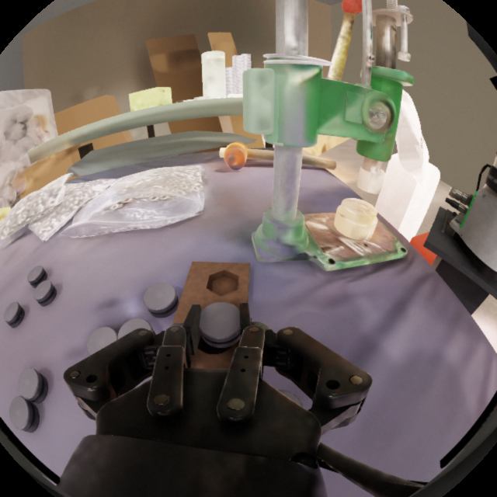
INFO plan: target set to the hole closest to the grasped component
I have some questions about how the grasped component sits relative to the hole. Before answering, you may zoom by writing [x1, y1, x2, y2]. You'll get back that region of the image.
[150, 260, 270, 380]
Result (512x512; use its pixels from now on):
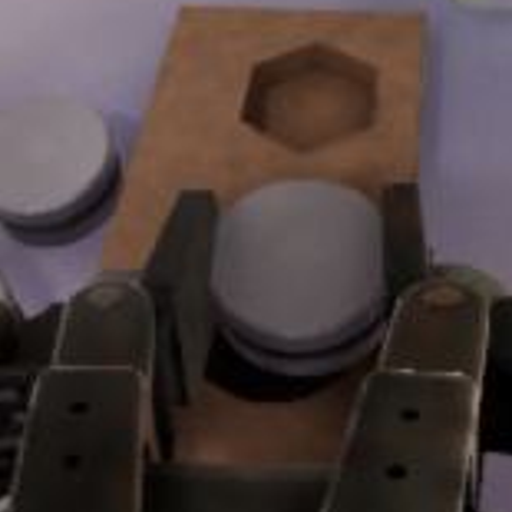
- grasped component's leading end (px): [306, 300]
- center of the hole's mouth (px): [275, 320]
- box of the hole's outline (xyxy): [185, 243, 367, 403]
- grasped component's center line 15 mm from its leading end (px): [298, 254]
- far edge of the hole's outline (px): [257, 246]
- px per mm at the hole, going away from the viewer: 4.6
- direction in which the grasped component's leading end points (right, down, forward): [0.00, 0.81, 0.59]
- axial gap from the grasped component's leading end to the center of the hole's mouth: 3.8 mm
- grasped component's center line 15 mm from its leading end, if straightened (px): [297, 257]
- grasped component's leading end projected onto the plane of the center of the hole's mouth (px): [308, 309]

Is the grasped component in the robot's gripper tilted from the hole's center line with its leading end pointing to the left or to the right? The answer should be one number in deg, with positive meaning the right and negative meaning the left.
-1

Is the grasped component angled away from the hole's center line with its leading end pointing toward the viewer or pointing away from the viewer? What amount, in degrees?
toward, 3°
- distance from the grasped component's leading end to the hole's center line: 6.7 mm
